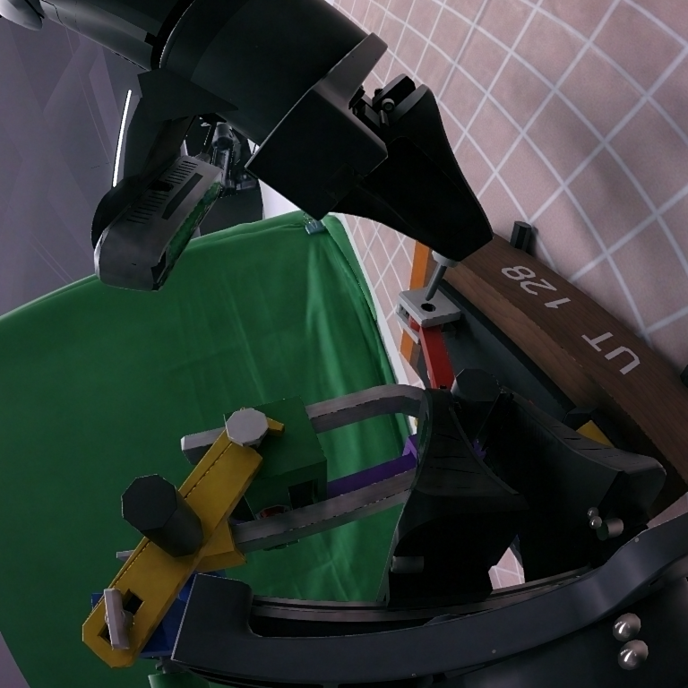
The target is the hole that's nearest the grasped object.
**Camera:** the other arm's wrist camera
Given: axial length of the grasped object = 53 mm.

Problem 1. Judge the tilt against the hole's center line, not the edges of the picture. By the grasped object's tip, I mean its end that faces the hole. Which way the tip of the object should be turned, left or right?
It should be turned to the right.
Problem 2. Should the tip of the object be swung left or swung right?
It should be swung right.
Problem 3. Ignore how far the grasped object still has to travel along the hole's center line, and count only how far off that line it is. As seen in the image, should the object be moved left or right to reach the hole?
Right
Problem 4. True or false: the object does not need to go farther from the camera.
False
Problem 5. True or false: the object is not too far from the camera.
True
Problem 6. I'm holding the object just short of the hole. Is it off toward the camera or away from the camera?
It's off toward the camera.
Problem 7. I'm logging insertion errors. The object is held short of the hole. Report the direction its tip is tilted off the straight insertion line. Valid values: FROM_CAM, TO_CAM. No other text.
FROM_CAM
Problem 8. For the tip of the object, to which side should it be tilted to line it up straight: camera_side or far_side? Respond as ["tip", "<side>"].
["tip", "camera_side"]
